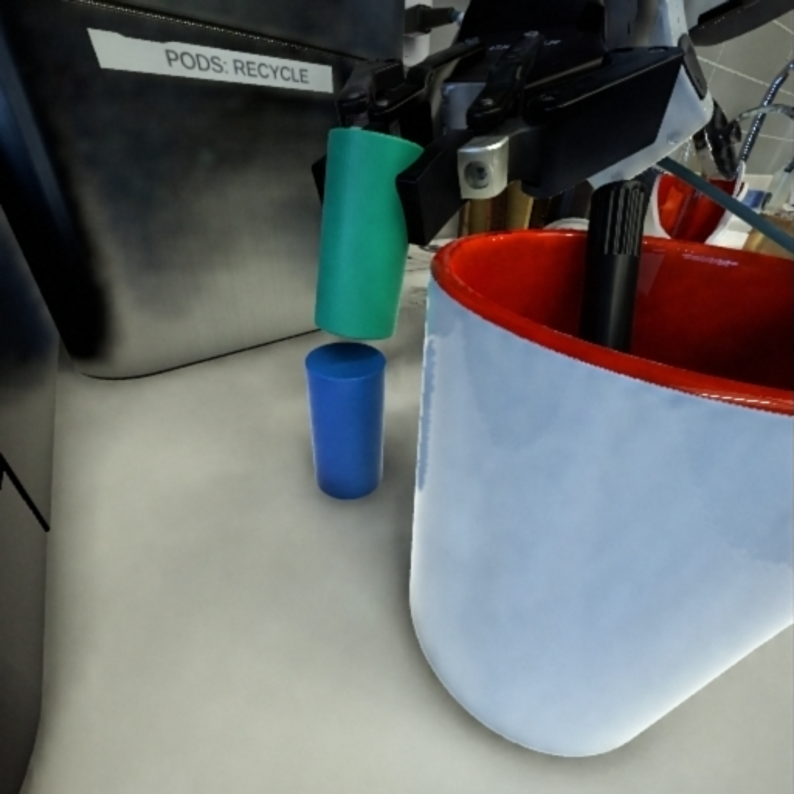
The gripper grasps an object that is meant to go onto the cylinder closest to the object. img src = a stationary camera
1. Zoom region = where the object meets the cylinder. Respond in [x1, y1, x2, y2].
[180, 10, 570, 400]
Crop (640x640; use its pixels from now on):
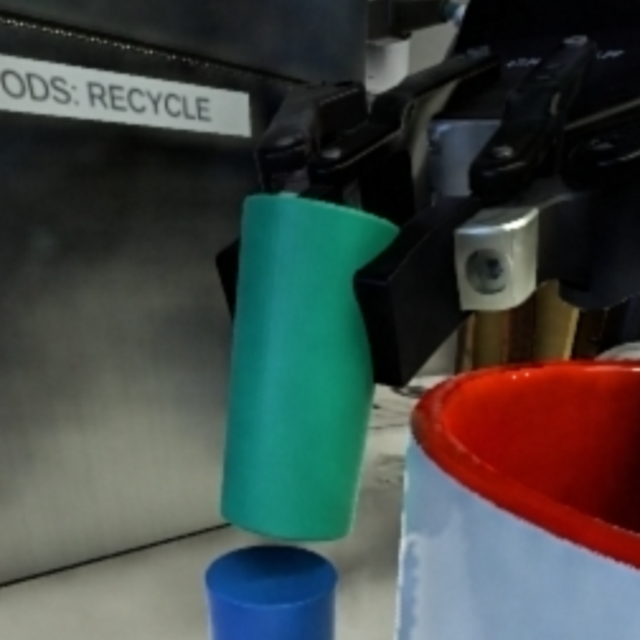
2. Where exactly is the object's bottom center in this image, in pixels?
[286, 521]
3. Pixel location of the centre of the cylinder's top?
[272, 571]
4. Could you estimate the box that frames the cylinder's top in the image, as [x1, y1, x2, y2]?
[204, 543, 337, 605]
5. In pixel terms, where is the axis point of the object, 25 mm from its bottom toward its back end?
[301, 405]
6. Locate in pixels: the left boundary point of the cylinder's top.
[204, 572]
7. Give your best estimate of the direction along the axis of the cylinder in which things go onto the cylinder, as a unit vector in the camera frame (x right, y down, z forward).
[-0.05, 0.83, 0.55]
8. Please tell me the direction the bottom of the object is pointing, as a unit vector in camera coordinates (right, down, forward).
[-0.16, 0.90, 0.41]
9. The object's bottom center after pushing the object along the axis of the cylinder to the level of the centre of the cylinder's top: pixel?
[286, 560]
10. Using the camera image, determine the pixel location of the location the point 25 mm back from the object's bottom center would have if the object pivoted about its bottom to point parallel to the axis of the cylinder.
[286, 406]
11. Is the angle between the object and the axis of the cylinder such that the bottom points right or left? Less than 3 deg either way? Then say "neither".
Left
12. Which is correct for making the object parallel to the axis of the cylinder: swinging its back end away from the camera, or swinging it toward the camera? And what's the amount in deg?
8 deg toward
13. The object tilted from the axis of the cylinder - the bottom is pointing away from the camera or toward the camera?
Toward
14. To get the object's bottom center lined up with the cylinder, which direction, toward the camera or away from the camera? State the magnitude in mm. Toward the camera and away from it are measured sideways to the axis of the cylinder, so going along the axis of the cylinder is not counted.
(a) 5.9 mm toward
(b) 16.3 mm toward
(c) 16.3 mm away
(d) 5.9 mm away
a
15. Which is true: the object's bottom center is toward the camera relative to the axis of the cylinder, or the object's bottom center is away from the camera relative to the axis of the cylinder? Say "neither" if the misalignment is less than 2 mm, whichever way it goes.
Away
